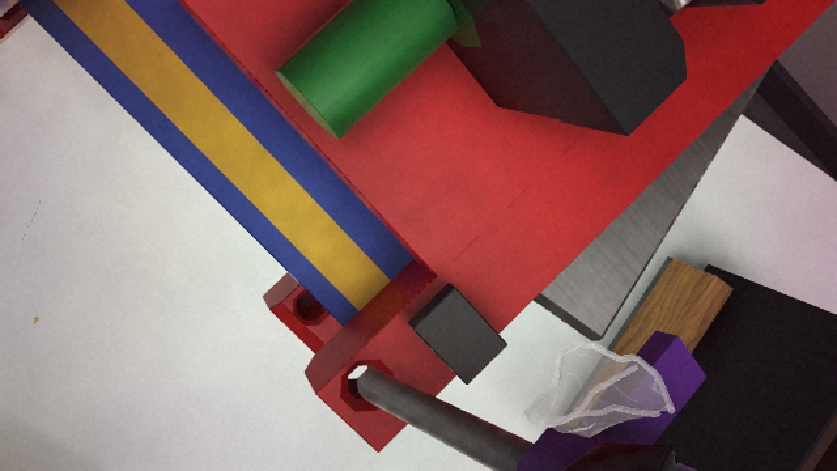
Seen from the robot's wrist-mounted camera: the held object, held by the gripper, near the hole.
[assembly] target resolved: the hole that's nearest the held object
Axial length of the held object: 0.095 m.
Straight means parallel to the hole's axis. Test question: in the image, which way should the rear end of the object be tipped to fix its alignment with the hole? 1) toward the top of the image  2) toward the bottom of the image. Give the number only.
2

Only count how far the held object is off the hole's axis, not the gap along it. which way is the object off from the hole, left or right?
left

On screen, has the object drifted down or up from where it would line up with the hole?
Up

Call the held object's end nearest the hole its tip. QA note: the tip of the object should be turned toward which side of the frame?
Right
